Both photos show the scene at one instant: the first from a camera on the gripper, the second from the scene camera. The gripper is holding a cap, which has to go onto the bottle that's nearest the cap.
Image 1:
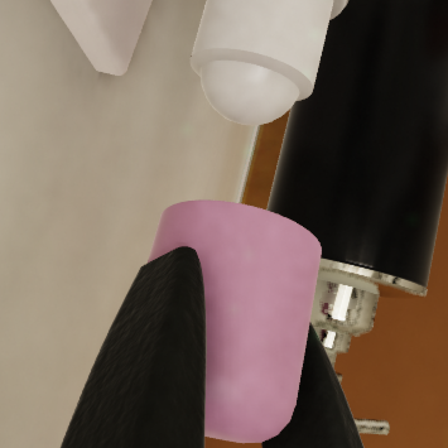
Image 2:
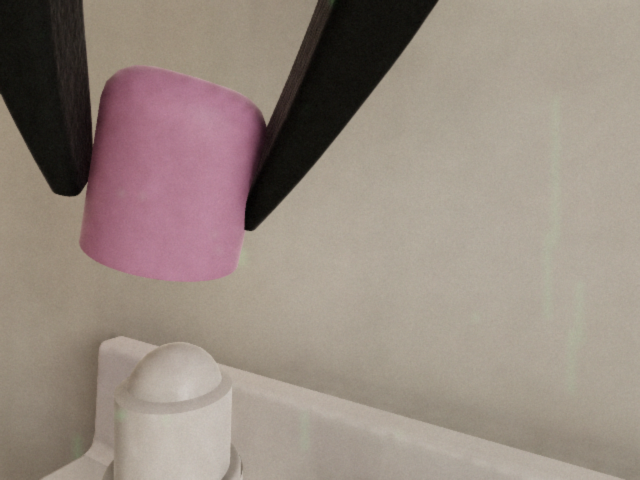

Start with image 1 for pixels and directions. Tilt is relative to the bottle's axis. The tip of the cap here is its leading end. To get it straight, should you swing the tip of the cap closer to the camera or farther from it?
closer
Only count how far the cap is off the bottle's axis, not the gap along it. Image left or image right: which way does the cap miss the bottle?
Image right
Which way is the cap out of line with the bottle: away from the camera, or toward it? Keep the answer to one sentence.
It is out of line toward the camera.
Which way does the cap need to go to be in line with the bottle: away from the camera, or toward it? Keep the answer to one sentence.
It needs to go away from the camera.
